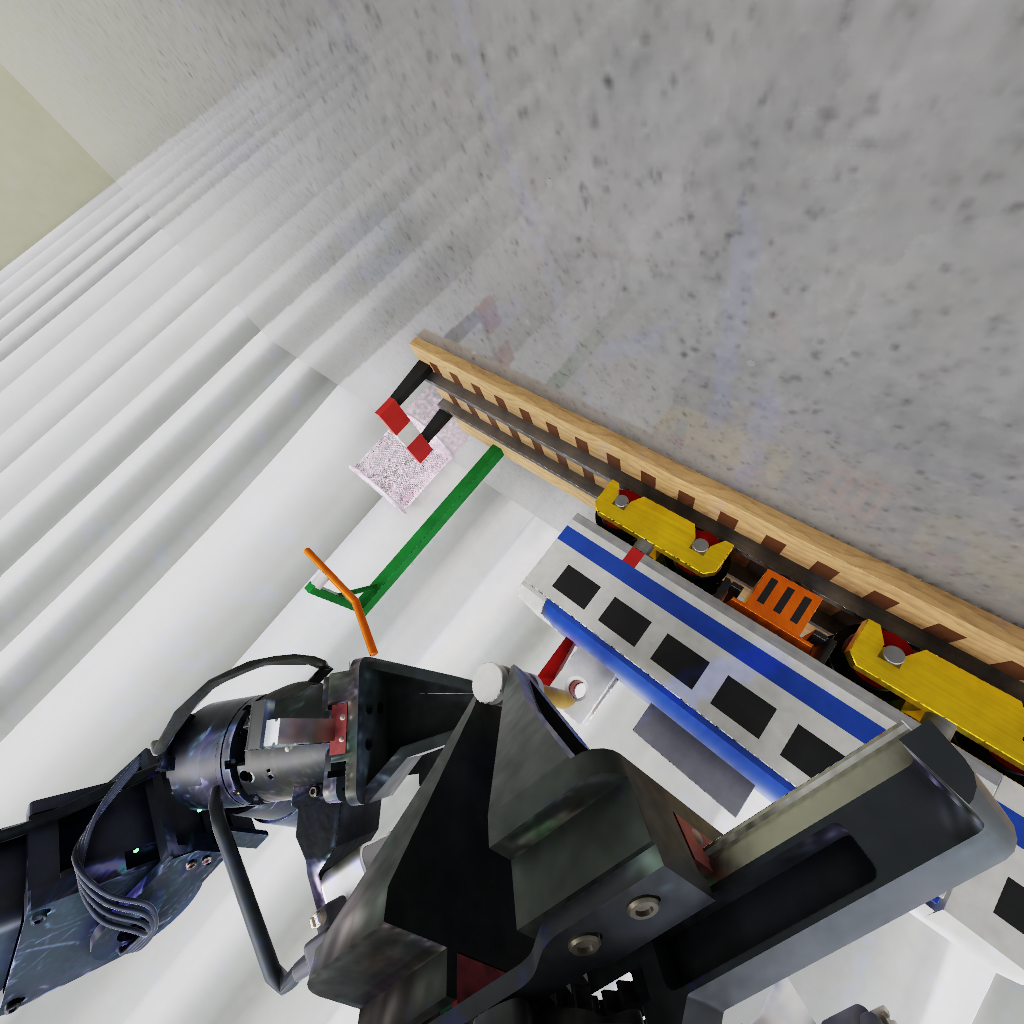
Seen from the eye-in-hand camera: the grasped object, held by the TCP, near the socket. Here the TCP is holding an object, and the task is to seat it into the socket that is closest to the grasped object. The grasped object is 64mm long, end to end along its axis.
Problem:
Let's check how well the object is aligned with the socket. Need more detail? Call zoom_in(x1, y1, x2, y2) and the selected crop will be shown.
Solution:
zoom_in(510, 640, 610, 740)
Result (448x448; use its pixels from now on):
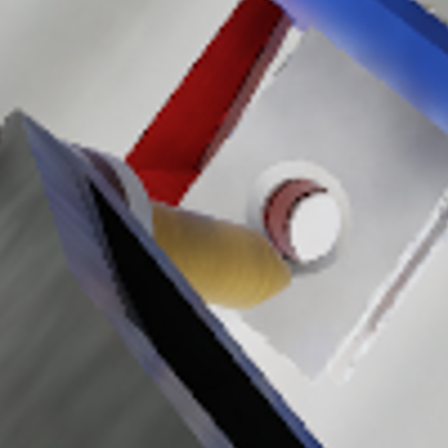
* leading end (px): (277, 275)
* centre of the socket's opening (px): (297, 218)
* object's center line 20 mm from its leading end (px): (177, 253)
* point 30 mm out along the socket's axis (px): (258, 189)
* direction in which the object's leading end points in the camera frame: [0.58, 0.42, 0.70]
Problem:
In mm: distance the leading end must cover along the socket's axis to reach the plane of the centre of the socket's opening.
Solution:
Hard to tell when looking along the axis: about 0 to 17 mm. A side view would settle it.
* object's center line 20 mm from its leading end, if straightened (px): (249, 261)
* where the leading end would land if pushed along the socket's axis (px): (288, 281)
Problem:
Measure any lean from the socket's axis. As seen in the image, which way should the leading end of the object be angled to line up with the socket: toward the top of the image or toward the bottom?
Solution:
top
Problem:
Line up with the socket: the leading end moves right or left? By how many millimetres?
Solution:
right, 1 mm
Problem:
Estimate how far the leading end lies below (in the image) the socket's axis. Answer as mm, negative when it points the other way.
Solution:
6
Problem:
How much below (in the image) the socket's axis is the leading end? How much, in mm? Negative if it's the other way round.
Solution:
6
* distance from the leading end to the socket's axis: 6 mm
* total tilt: 20.9 degrees
